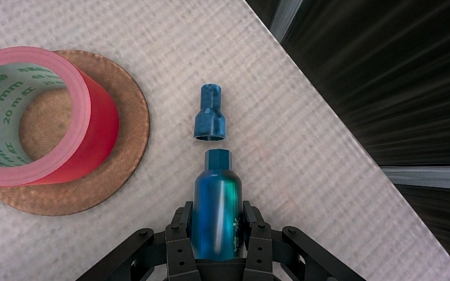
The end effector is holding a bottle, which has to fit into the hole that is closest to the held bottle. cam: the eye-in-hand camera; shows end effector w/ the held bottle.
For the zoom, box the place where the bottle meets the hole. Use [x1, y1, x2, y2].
[150, 80, 300, 230]
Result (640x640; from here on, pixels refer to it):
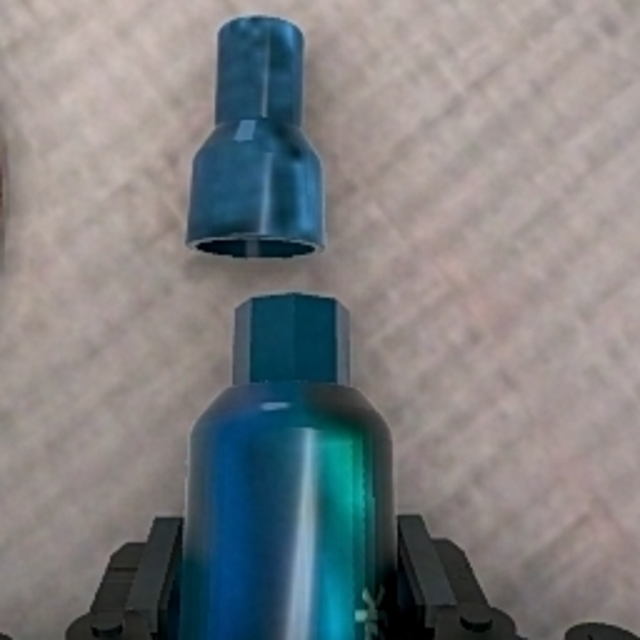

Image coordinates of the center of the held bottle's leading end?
x=292, y=309

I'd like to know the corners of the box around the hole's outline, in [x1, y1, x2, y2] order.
[196, 238, 315, 257]

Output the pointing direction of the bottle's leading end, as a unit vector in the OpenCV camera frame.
[0.00, -0.94, 0.34]

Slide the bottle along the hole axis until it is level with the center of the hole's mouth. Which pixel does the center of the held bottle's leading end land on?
x=293, y=249

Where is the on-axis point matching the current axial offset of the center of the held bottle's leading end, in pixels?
x=254, y=309

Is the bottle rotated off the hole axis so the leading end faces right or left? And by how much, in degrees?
0°

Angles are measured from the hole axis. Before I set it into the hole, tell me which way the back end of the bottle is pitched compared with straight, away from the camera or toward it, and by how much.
Toward the camera by 12°

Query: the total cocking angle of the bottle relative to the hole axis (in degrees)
12°
